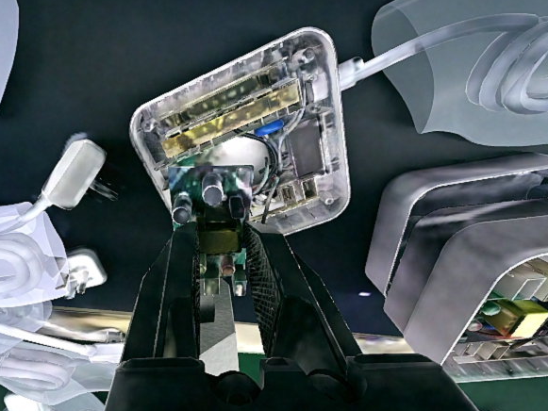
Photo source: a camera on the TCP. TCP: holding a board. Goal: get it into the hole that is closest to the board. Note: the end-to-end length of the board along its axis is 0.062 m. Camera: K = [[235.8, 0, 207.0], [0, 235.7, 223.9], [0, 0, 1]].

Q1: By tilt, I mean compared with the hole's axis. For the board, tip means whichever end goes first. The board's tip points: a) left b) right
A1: a
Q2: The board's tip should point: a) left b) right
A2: b
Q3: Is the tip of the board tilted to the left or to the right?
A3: The tip is tilted to the left.
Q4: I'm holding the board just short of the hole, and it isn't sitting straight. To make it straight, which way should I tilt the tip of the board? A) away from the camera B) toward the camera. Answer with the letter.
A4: B
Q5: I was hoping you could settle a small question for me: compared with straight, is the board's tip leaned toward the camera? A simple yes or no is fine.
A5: No
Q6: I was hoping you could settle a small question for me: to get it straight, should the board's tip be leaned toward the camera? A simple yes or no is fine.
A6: Yes
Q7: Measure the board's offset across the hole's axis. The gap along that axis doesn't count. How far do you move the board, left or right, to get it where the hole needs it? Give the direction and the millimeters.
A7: 18.4 mm left
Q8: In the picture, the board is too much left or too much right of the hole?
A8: Too much right
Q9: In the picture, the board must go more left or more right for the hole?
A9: More left
